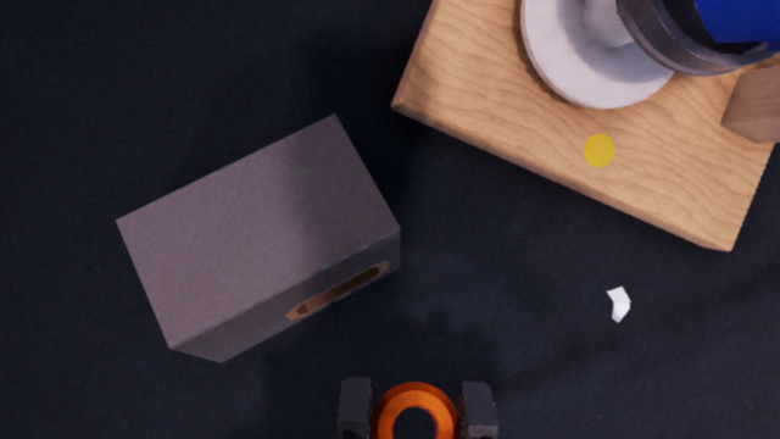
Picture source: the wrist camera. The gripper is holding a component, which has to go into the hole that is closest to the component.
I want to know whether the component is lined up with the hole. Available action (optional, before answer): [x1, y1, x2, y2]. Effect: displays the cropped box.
[240, 199, 480, 439]
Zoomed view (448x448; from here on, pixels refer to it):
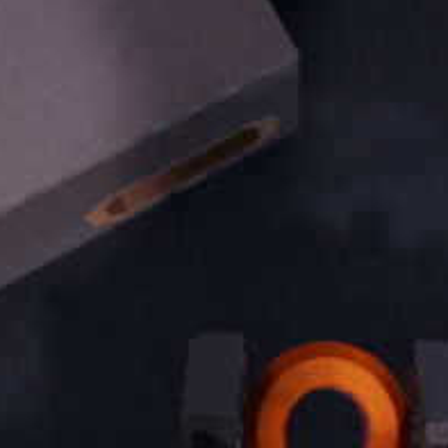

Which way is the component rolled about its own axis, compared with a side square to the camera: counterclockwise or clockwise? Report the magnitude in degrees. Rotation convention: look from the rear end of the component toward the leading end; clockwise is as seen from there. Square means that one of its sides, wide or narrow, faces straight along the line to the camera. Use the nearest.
Clockwise, 2°

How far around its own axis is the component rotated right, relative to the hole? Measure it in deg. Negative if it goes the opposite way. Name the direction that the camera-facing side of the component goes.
+2
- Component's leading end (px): (285, 352)
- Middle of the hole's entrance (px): (184, 171)
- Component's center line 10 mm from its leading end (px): (316, 412)
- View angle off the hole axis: 78°

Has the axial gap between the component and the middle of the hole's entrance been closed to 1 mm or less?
No
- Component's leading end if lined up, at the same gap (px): (280, 355)
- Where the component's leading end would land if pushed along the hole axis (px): (190, 172)
